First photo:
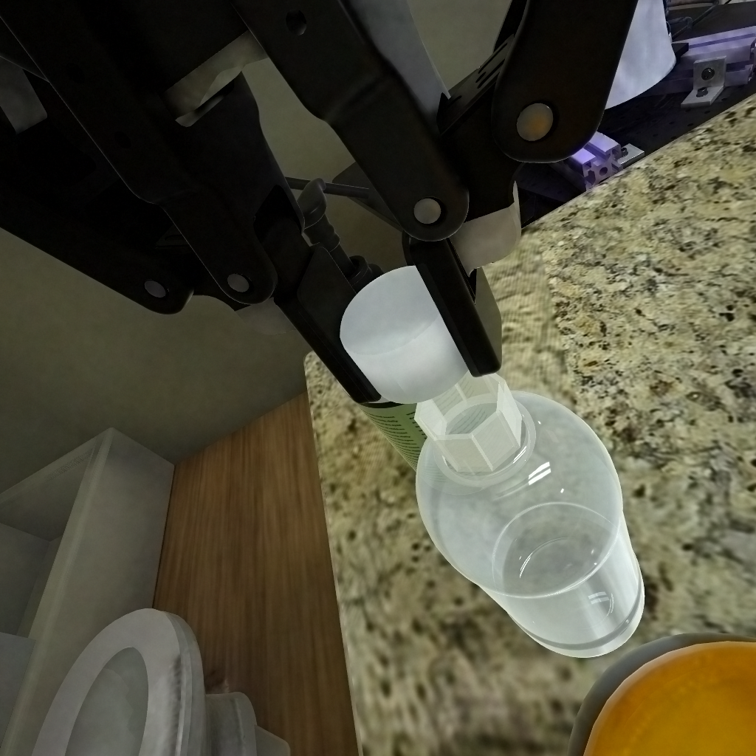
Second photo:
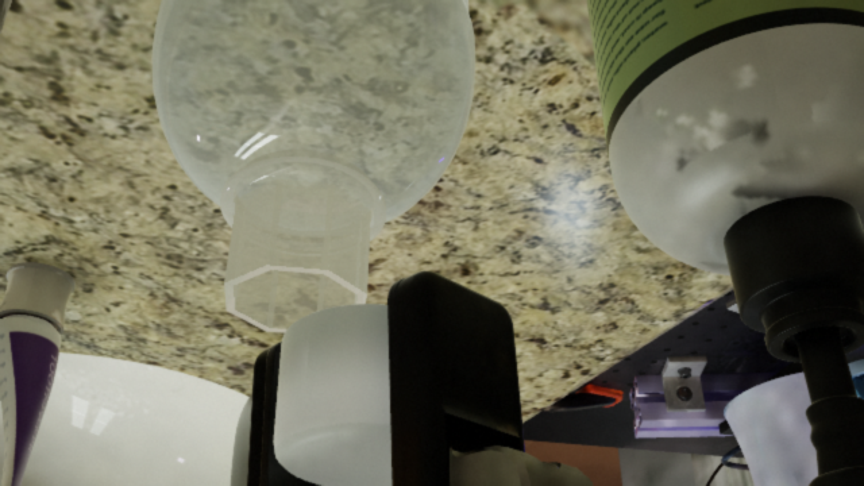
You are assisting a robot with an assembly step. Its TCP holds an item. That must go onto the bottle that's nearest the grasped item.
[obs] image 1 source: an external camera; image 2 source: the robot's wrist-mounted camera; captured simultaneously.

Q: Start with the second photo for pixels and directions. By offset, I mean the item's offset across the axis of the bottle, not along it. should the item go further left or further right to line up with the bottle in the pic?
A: further left
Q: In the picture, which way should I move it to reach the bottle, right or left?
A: left
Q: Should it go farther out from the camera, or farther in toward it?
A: Farther in toward the camera, 1 mm.
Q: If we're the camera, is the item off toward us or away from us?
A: away from us
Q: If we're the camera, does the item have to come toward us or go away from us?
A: toward us
